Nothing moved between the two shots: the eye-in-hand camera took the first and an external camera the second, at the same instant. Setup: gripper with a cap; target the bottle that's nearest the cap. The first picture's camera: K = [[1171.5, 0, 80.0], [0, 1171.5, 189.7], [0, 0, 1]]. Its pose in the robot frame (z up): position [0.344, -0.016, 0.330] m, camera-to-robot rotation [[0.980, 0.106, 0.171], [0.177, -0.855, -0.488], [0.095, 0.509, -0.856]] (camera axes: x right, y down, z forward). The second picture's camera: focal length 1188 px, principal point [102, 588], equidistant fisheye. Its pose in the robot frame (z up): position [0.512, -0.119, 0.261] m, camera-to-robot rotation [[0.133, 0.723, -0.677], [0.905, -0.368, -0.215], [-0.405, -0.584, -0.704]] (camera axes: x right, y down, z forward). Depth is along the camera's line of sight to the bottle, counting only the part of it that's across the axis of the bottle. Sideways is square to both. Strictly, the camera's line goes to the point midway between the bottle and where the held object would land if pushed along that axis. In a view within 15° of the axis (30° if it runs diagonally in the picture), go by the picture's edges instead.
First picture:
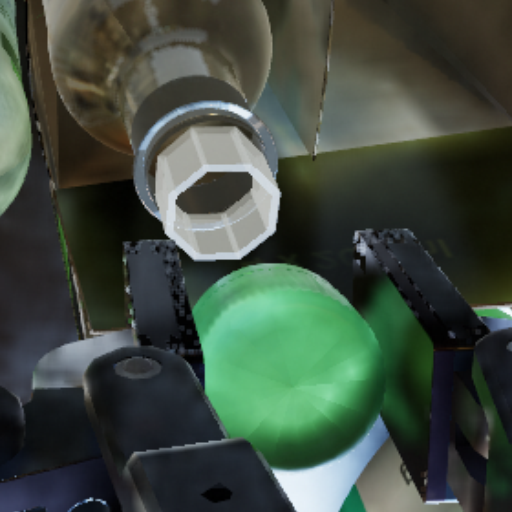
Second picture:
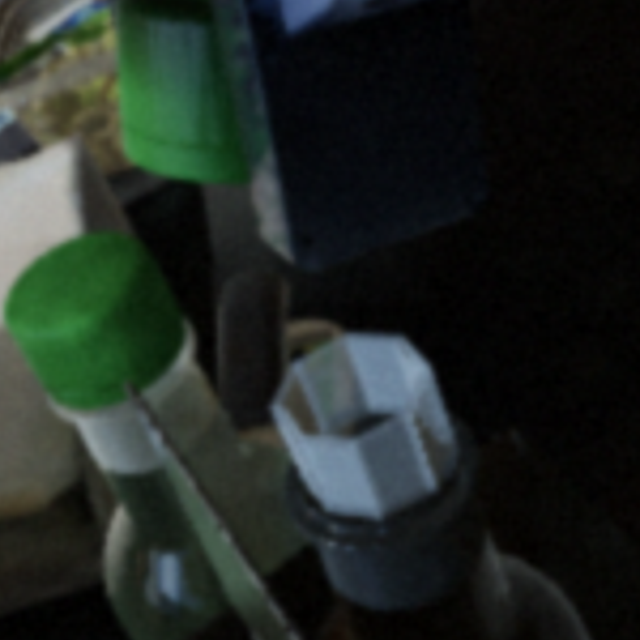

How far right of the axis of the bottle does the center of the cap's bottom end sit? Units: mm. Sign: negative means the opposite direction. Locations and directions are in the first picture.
-0.6

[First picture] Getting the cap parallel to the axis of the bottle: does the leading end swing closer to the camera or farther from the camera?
closer

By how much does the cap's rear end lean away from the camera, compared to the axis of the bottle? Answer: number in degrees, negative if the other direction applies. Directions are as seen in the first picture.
-22.2
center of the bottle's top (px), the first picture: [222, 213]
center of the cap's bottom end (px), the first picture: [269, 349]
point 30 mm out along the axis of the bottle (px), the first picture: [262, 319]
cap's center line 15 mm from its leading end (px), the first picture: [289, 382]
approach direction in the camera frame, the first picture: [-0.09, -0.51, 0.86]
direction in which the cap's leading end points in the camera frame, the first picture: [-0.01, -0.15, 0.99]
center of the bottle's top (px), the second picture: [349, 387]
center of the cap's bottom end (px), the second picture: [246, 144]
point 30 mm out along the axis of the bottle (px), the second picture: [272, 192]
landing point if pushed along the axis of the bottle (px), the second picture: [344, 387]
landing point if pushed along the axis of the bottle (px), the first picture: [220, 216]
